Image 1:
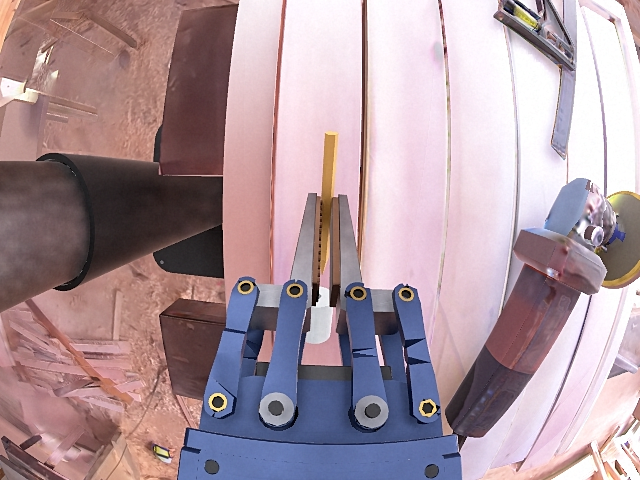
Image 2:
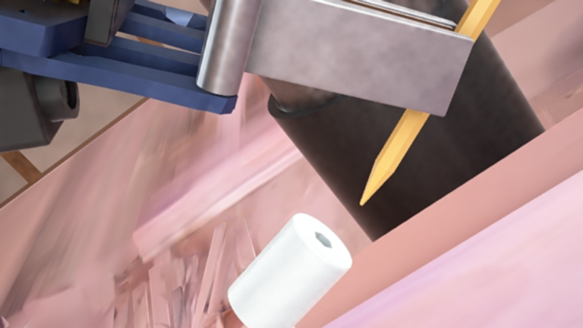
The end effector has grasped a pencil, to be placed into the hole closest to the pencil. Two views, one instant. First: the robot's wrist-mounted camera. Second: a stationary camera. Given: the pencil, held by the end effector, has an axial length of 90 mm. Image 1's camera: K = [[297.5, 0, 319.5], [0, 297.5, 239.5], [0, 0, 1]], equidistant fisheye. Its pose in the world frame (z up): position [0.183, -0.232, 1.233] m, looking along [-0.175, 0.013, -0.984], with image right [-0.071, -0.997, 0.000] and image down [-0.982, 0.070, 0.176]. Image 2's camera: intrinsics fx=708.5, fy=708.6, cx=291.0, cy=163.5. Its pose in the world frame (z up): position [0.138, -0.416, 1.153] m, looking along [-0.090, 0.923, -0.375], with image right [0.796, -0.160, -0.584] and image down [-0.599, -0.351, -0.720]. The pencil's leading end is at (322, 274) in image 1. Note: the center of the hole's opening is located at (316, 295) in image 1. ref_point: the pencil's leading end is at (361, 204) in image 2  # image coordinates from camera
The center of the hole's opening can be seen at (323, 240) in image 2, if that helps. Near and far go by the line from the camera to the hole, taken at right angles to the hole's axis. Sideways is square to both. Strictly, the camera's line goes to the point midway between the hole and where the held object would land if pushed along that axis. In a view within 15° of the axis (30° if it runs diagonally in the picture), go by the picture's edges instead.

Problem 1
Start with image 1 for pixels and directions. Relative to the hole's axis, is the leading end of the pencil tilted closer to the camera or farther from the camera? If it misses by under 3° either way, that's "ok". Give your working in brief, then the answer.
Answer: Leading end at (322, 274)
50 mm back along its center line: (326, 205)
If it were straight, that would be at (327, 198)
The difference has a component of 5.7 px closer to the camera
At about 0.57 px/mm, that's 5.7 / 0.57 = 10.0 mm
Its back end leans asin(10.0 / 50) = 12° that way, so its leading end points farther from the camera
Final answer: Farther
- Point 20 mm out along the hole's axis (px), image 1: (317, 270)
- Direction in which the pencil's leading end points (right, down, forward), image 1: [-0.05, 0.80, 0.60]
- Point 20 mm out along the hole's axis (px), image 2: (365, 194)
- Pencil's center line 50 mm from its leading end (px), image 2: (450, 58)
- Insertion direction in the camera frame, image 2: [-0.63, 0.72, 0.30]
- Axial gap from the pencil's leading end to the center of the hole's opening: 17.3 mm
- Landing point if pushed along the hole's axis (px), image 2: (323, 244)
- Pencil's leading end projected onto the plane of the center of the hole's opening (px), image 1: (320, 296)
